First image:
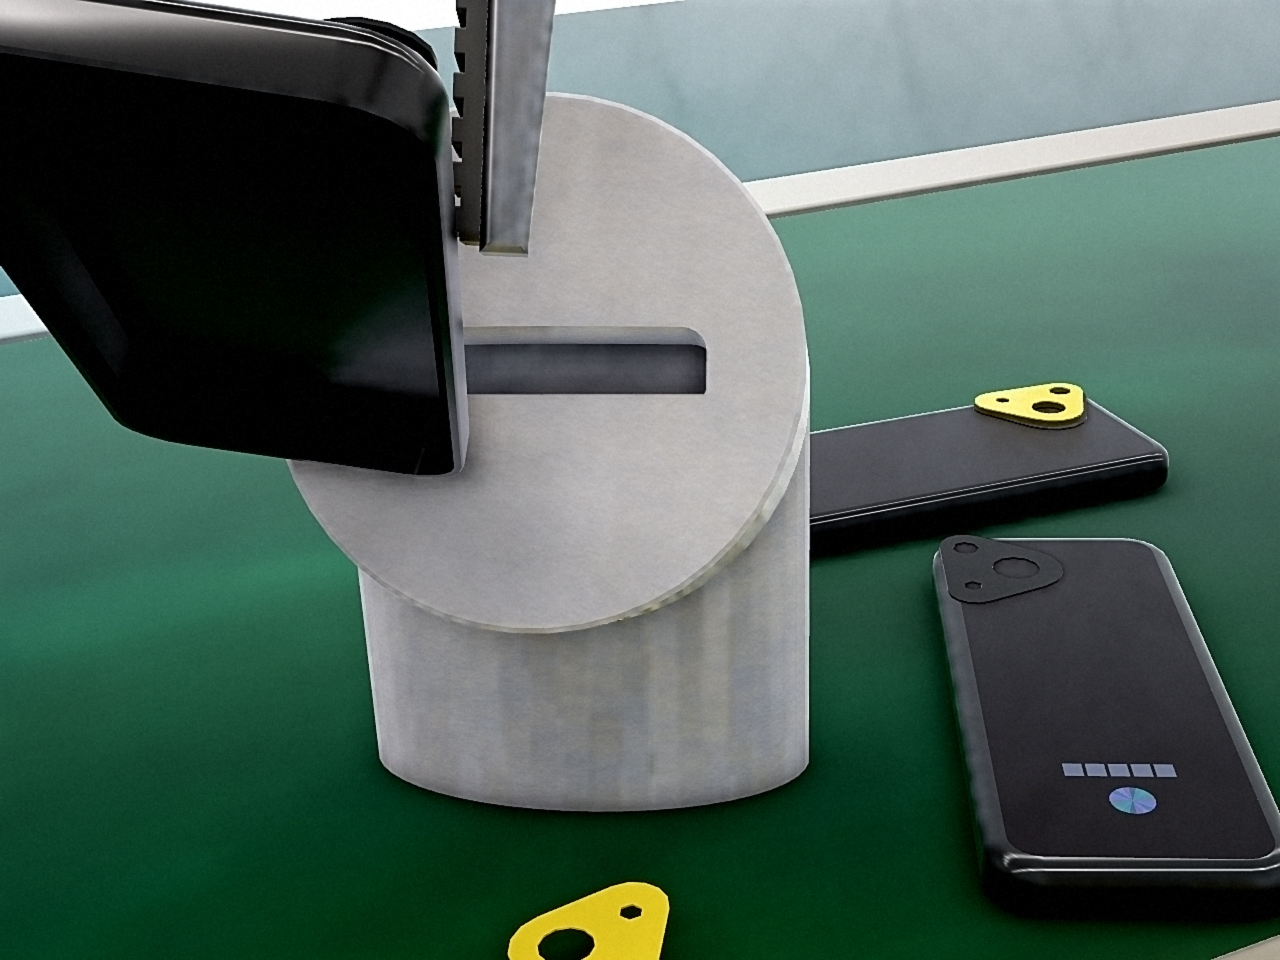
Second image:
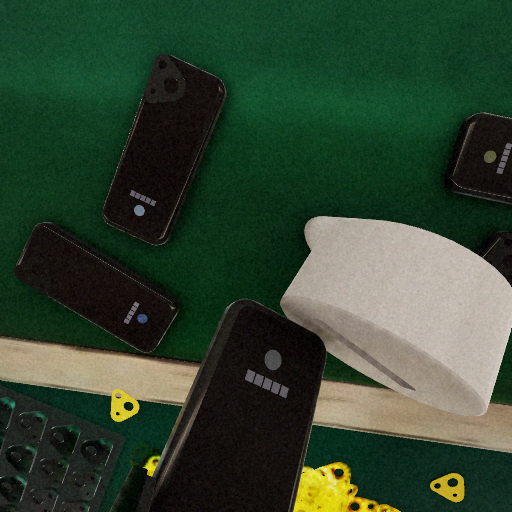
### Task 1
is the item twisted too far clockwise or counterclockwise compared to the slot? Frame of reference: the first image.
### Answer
clockwise
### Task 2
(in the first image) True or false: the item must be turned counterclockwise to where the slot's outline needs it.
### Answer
True
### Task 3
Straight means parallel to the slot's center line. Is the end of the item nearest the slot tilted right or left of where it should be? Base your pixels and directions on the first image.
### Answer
left
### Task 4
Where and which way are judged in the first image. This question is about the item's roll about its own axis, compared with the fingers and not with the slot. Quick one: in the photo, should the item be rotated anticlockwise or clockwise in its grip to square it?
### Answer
It should be rotated anticlockwise in its grip.
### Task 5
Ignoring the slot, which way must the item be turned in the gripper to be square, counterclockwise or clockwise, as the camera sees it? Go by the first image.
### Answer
It must be turned counterclockwise in the gripper.
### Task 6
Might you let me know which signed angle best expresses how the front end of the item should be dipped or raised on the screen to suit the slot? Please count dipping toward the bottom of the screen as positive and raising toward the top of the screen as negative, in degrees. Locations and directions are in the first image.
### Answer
-12°
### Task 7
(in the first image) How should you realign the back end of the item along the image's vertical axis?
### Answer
Tilt it down
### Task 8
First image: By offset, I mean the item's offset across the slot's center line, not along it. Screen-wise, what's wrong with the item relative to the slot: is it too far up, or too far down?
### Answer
It's too far down on the screen.
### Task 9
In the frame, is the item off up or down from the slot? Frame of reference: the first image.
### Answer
down
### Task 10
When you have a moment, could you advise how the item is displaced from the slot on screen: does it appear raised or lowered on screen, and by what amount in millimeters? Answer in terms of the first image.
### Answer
Lowered, 11 mm
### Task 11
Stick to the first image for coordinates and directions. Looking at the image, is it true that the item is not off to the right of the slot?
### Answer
Yes
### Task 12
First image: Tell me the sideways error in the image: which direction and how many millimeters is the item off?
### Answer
Left, 32 mm
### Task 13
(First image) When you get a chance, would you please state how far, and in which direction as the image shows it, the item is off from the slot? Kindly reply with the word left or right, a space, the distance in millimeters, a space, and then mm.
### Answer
left 32 mm
